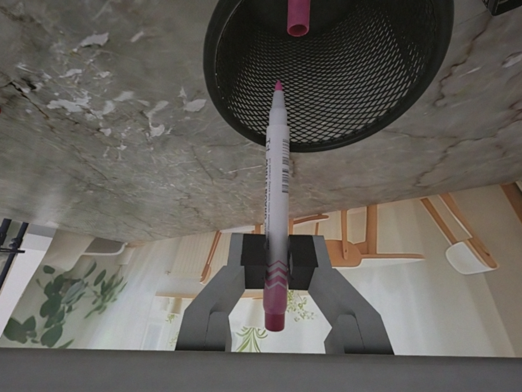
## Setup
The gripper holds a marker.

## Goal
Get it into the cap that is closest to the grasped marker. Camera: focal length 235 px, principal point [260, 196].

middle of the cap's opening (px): [297, 30]
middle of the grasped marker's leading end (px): [278, 80]
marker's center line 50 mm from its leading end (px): [277, 182]
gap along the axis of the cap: 2.8 cm
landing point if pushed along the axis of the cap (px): [281, 20]
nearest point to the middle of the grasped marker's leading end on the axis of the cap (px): [295, 86]
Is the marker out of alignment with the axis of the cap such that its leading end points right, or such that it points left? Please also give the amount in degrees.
left, 1 degree
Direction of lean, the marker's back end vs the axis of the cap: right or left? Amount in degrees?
right, 1 degree
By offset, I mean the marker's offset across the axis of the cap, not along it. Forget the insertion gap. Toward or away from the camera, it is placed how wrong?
Too much toward the camera
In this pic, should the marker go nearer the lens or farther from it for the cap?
Farther
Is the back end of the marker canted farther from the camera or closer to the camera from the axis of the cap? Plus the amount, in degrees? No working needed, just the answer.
closer, 11 degrees
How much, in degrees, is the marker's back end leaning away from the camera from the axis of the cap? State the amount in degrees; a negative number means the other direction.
-11
